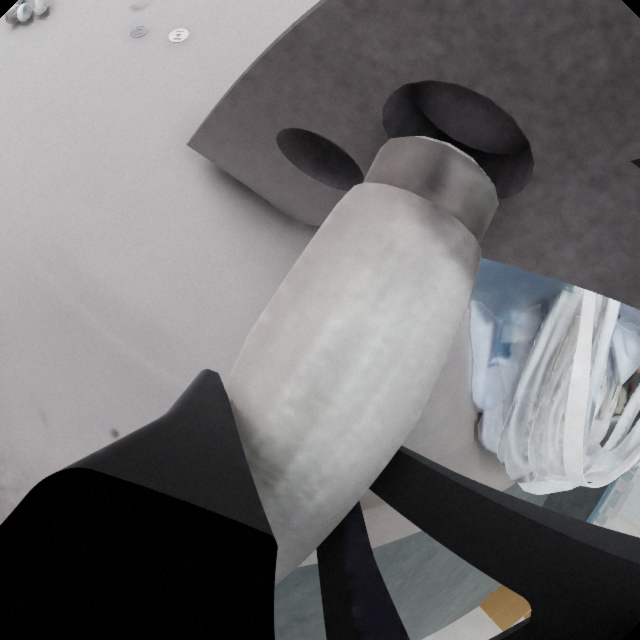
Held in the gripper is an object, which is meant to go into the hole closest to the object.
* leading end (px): [441, 171]
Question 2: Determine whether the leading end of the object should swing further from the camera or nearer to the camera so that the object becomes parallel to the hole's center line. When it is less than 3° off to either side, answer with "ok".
further
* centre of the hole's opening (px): [454, 146]
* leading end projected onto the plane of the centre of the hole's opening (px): [451, 152]
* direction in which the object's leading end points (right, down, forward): [0.47, -0.88, -0.09]
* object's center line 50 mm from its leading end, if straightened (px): [297, 425]
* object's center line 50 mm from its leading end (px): [307, 421]
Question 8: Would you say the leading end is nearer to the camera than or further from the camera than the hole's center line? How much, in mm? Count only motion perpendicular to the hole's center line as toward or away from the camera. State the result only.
further, 1.8 mm
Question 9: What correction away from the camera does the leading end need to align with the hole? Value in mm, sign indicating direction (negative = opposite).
-1.8
